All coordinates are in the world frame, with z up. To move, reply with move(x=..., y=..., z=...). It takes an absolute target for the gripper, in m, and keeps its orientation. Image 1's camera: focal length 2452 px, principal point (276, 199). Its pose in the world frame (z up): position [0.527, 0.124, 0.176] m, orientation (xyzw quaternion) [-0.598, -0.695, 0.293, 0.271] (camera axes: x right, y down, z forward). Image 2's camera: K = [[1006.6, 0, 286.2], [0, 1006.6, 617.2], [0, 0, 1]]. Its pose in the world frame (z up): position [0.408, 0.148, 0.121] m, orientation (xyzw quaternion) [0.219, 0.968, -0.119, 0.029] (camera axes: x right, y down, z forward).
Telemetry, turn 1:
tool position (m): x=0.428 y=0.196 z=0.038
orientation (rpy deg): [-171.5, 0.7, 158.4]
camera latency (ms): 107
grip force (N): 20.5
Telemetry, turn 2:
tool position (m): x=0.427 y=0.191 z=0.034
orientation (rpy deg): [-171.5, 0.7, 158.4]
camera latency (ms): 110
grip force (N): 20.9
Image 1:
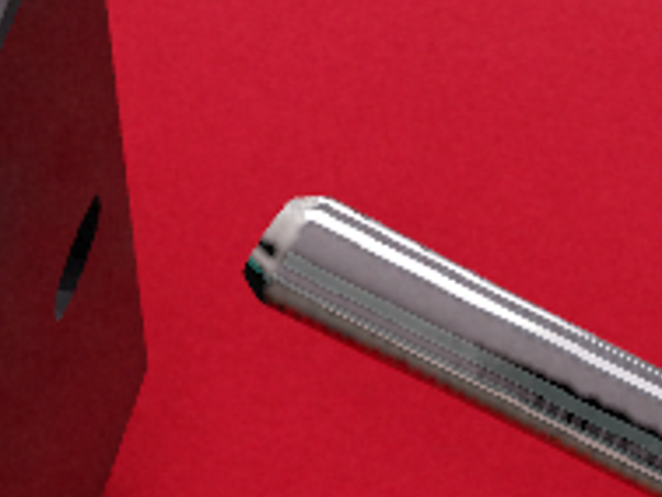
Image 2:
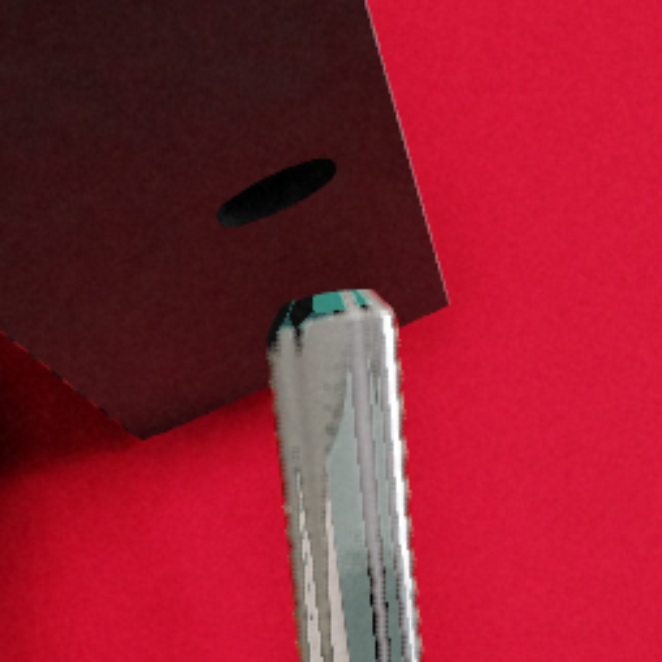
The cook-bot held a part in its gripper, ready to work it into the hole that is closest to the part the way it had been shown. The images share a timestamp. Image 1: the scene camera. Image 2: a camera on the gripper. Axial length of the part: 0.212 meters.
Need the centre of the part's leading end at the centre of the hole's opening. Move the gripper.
move(x=0.425, y=0.176, z=0.028)
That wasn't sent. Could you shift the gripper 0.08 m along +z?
move(x=0.427, y=0.191, z=0.114)
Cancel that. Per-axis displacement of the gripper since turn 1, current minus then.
x=-0.001 y=-0.005 z=-0.004
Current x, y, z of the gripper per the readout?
x=0.427 y=0.191 z=0.034
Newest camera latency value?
110 ms
